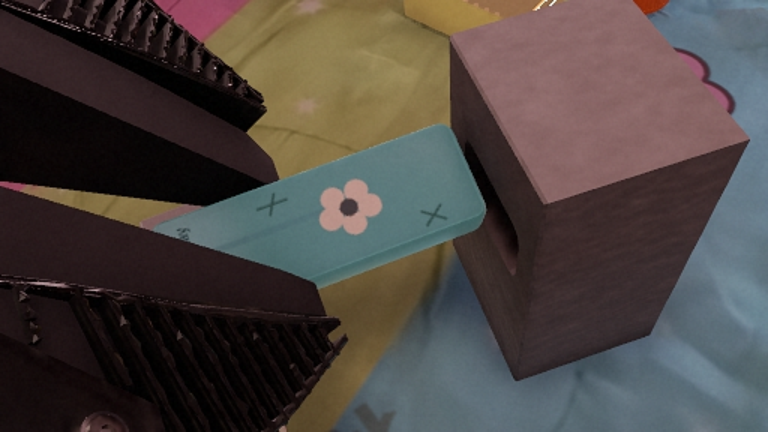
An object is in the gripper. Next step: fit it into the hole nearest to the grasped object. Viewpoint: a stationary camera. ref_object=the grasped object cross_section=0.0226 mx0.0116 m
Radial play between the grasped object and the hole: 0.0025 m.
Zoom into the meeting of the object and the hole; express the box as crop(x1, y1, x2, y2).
crop(140, 0, 570, 430)
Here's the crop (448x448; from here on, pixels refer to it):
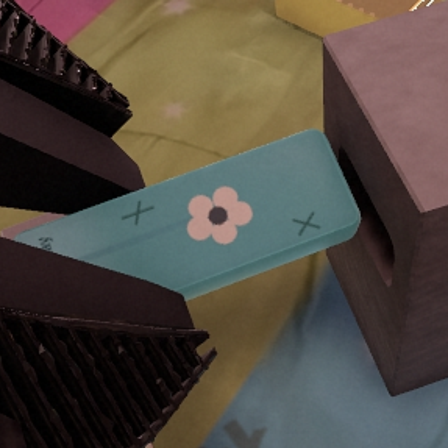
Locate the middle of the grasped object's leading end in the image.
(341, 179)
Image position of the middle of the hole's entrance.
(364, 215)
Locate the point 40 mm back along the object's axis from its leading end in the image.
(152, 249)
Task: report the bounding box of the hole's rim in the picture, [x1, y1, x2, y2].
[338, 138, 396, 293]
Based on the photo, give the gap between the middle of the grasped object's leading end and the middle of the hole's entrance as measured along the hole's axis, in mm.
2 mm
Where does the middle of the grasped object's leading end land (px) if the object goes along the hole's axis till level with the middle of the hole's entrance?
(348, 177)
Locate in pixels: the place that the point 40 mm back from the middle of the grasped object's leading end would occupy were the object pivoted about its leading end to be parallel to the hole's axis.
(148, 239)
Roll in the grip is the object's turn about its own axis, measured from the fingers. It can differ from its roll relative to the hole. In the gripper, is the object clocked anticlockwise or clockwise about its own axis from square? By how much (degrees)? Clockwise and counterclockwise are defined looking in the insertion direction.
Clockwise, 15 deg
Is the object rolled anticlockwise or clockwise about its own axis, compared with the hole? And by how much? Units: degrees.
Clockwise, 19 deg
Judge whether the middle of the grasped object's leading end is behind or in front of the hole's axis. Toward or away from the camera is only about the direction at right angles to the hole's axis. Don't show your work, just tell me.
Behind
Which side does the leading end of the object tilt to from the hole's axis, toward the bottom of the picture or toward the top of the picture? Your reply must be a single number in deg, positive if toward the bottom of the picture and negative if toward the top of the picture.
-3
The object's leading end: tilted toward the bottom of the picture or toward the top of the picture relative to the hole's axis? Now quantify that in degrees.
Up, 3 deg
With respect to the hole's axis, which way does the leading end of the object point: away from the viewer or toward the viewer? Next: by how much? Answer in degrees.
0 deg
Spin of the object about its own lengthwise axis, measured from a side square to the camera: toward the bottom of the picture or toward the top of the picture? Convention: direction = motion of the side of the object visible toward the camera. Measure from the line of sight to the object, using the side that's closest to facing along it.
Up
